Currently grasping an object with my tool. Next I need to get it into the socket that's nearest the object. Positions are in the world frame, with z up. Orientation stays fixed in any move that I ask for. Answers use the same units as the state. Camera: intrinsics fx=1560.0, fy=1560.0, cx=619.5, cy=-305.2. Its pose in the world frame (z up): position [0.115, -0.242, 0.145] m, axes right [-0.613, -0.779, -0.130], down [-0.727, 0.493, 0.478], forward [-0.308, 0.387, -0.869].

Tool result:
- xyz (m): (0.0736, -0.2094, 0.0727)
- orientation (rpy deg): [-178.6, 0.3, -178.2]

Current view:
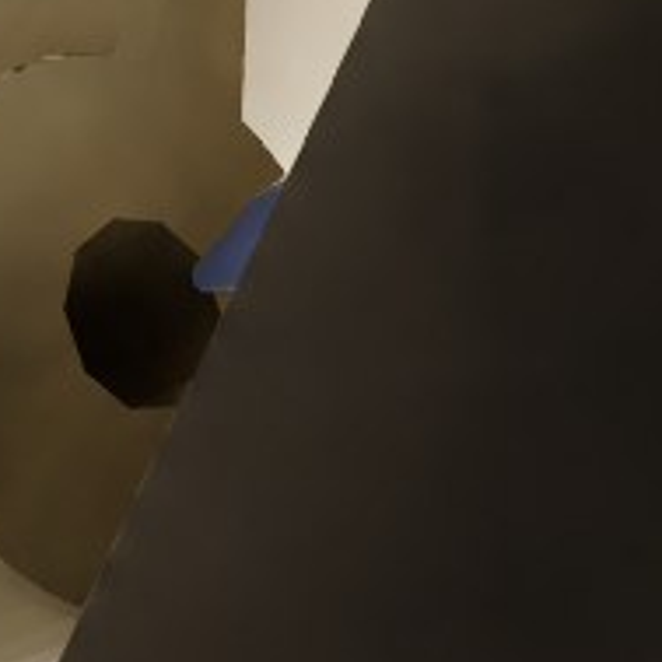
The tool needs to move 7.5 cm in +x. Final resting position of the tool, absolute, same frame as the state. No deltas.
(0.1486, -0.2094, 0.0727)
